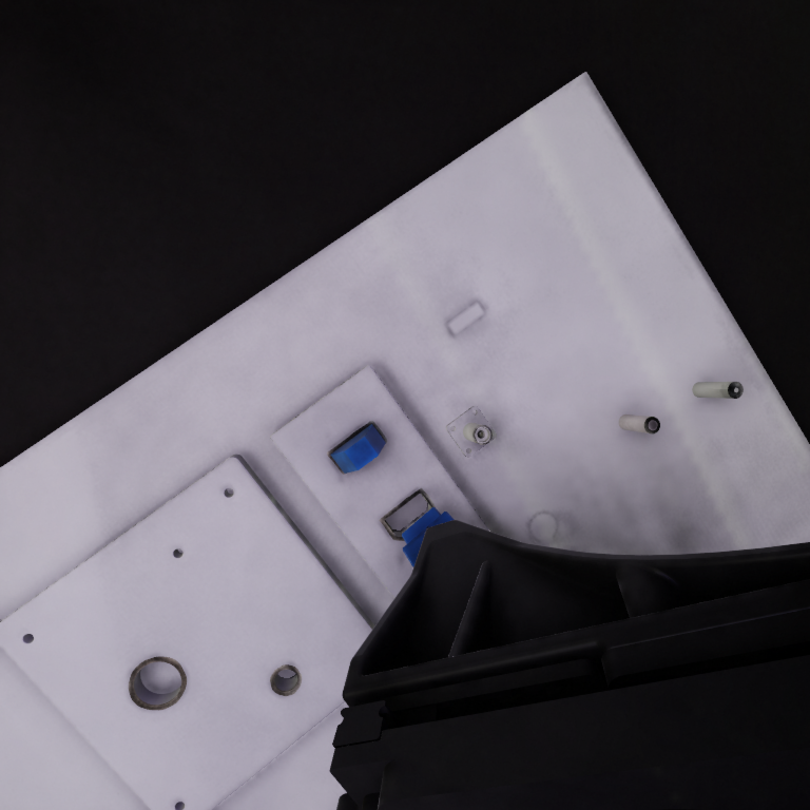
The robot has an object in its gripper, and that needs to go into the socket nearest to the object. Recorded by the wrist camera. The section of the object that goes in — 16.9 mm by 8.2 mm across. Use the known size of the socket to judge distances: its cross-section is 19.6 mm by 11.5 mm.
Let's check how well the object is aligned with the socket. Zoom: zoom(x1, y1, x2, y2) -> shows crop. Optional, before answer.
zoom(360, 450, 470, 560)
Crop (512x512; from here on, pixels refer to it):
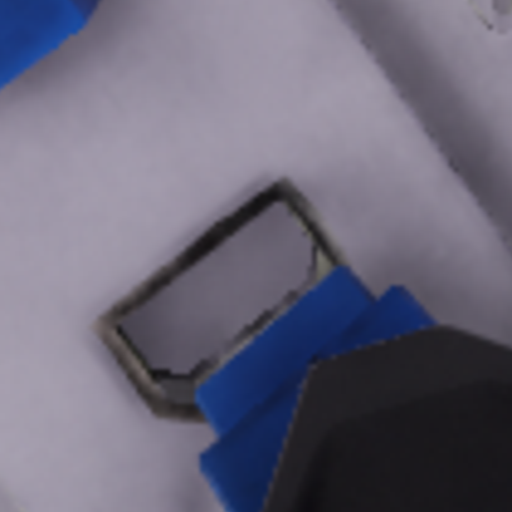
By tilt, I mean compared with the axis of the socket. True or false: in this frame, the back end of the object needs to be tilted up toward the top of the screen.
True
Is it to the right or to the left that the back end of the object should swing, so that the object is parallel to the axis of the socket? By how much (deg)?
Left, 8°
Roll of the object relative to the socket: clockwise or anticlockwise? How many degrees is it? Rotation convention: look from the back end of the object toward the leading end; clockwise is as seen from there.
Anticlockwise, 4°
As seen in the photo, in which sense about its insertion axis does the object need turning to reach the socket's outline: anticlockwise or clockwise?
clockwise
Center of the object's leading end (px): (294, 358)
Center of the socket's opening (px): (234, 310)
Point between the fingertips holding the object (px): (422, 415)
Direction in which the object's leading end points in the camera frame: [-0.30, -0.22, 0.93]
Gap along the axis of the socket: 17.7 mm
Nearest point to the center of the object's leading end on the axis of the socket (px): (272, 365)
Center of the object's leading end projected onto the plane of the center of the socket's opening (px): (254, 304)
